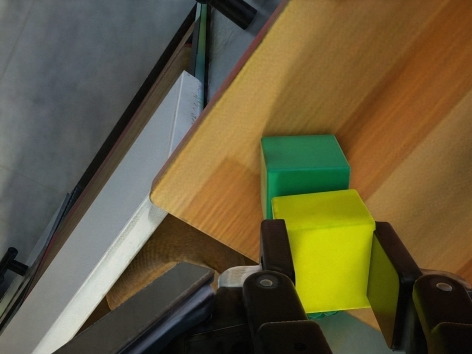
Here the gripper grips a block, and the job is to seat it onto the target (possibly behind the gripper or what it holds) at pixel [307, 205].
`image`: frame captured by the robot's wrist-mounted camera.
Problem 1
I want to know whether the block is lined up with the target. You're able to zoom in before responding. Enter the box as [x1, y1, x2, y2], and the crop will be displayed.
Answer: [160, 110, 380, 330]
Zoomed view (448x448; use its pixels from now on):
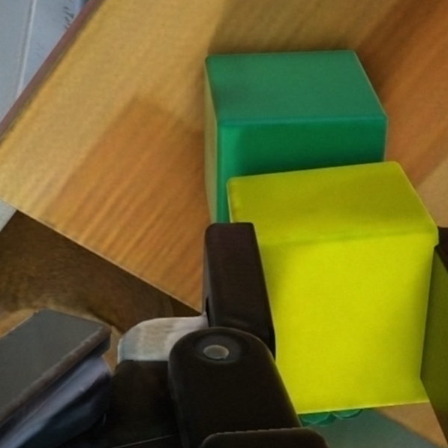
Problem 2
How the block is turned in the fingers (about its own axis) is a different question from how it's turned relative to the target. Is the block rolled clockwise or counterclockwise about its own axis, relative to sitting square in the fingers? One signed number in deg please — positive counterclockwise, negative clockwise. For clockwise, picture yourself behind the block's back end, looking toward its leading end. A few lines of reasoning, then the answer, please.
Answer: Across its leading end, its midline runs from (233, 254) to (402, 237)
Square in the fingers, that would run from (233, 244) to (401, 248)
So it's rolled about 8° counterclockwise
Answer: 8
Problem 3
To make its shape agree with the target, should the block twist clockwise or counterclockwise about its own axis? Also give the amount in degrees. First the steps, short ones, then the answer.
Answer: Across its leading end, its midline runs from (233, 254) to (402, 237)
Matched to the target, that would run from (233, 247) to (402, 244)
So it's rolled about 5° counterclockwise
Answer: Clockwise, 5°
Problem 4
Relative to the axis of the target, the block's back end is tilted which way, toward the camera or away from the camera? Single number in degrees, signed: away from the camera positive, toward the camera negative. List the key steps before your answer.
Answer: If it were straight, the block would be seen about 35° from end-on
It's seen about 25° from end-on
Its back end leans 35 - 25 = 10° toward the camera, so its leading end points away from the camera
Answer: -10
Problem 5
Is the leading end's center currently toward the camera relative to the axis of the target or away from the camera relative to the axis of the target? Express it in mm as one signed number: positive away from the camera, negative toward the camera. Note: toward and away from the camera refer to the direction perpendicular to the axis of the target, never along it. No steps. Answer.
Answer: 7.5
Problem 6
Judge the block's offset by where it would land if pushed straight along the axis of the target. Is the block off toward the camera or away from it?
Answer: away
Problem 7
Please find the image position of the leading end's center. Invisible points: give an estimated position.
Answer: (317, 246)
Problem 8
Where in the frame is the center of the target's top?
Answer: (300, 193)
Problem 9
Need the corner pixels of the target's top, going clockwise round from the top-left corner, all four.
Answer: (218, 123), (388, 117), (376, 258), (217, 265)
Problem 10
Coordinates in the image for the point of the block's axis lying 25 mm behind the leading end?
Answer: (339, 313)
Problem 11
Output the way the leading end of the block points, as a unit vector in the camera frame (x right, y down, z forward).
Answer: [0.01, -0.31, 0.95]
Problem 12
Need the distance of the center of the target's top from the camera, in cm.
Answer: 19.4 cm
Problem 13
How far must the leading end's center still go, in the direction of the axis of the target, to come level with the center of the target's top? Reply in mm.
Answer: 6.1 mm
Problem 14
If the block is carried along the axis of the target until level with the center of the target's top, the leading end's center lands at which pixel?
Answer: (311, 227)
